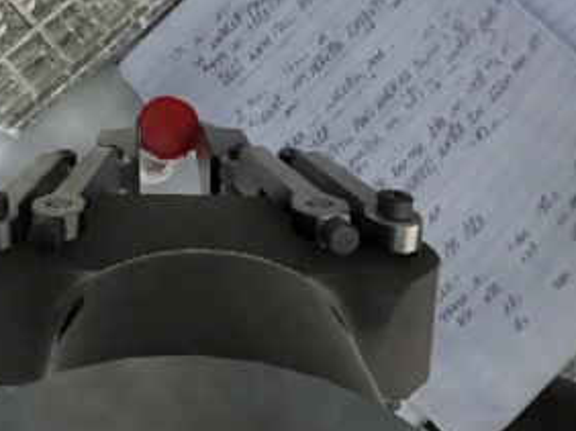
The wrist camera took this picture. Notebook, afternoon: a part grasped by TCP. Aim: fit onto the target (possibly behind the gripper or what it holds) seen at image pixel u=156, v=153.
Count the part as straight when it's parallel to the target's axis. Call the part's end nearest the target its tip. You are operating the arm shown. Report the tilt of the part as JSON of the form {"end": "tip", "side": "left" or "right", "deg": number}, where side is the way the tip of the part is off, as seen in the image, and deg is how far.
{"end": "tip", "side": "right", "deg": 6}

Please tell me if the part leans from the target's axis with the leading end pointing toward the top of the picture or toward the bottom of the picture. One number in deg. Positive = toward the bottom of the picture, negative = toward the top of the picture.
4

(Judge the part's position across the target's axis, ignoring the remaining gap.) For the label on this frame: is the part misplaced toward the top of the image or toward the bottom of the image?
Top

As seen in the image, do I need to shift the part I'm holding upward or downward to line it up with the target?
downward
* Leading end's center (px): (166,131)
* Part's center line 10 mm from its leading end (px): (167,128)
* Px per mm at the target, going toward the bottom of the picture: 2.5

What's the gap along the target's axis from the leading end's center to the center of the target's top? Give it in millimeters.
Can't tell exactly when looking along the axis: roughly 6 to 32 mm. A look from the side would help.
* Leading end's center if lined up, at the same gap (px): (162,152)
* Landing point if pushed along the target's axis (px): (160,135)
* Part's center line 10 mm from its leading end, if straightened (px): (170,129)
